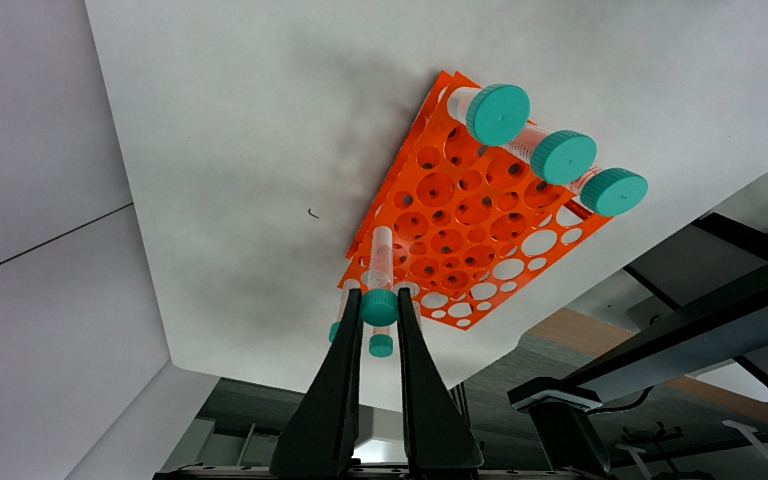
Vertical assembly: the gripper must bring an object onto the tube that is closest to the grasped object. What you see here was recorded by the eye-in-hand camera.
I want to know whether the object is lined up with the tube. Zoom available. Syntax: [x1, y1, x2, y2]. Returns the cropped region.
[340, 230, 440, 330]
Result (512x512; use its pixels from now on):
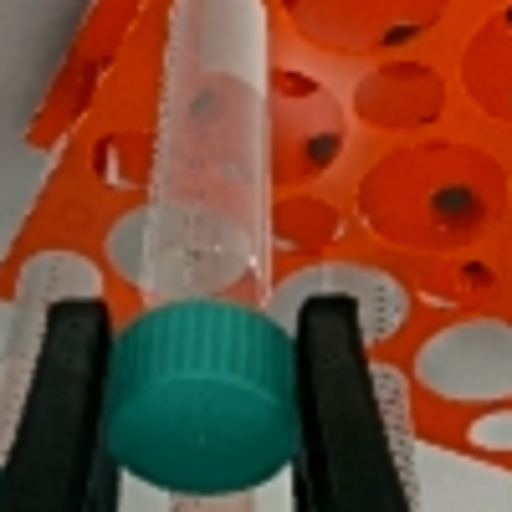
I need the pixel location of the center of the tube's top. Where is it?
[204, 289]
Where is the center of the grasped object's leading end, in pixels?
[205, 361]
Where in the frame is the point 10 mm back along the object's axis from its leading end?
[201, 437]
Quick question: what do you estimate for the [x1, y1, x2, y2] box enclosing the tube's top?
[140, 244, 270, 332]
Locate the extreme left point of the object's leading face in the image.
[110, 356]
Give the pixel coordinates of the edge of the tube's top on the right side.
[270, 293]
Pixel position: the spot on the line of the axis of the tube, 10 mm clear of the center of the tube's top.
[201, 353]
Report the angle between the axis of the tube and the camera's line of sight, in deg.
48
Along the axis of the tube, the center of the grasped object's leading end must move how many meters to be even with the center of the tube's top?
0.0157 m
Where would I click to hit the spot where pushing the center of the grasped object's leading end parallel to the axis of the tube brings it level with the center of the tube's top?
[210, 259]
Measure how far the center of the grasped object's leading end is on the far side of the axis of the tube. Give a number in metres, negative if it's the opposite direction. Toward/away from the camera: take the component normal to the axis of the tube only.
-0.0056
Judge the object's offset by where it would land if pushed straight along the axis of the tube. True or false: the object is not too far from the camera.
True
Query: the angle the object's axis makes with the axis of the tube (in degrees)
1
